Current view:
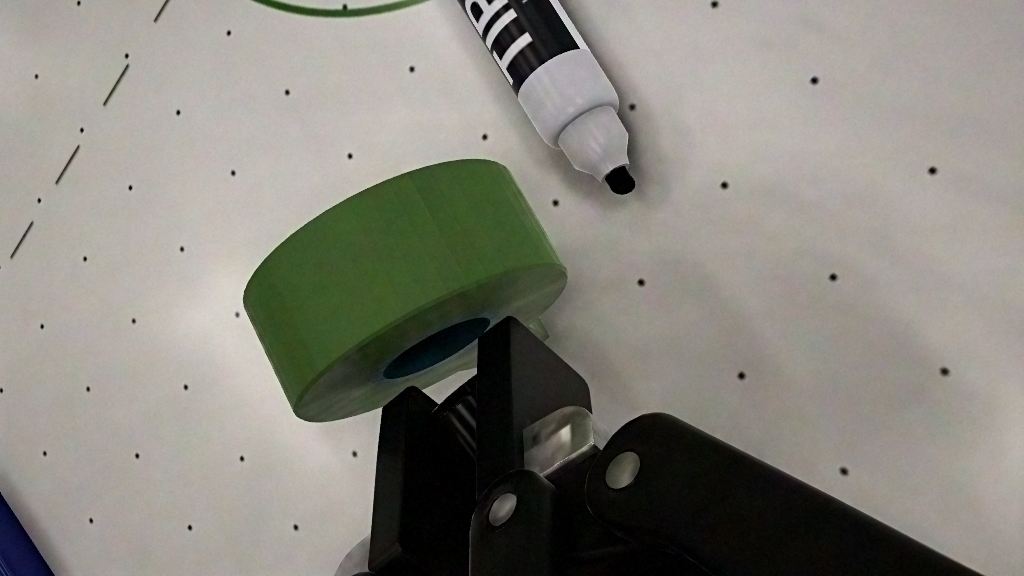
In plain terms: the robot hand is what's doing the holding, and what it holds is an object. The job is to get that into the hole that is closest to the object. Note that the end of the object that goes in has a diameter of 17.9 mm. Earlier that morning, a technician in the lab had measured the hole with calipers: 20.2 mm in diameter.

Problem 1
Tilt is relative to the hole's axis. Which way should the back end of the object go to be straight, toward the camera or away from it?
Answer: Toward the camera, by 17.6°.

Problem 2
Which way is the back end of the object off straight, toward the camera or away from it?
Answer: Away from the camera, by 17.6°.

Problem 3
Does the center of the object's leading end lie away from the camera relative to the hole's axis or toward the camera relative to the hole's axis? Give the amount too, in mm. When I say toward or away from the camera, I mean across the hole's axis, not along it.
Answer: away, 0.1 mm

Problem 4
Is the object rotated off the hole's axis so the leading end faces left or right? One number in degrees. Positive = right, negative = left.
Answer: -10.9

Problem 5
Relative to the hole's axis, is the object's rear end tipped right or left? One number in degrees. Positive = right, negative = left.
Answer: +10.9
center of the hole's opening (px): (437, 348)
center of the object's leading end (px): (461, 392)
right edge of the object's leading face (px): (498, 361)
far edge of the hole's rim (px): (443, 360)
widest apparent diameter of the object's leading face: 96 px
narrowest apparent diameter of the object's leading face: 12 px
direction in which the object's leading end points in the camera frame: [-0.62, -0.78, -0.07]
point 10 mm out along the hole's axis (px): (464, 400)
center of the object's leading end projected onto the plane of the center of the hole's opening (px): (438, 348)
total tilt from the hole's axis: 20.6°
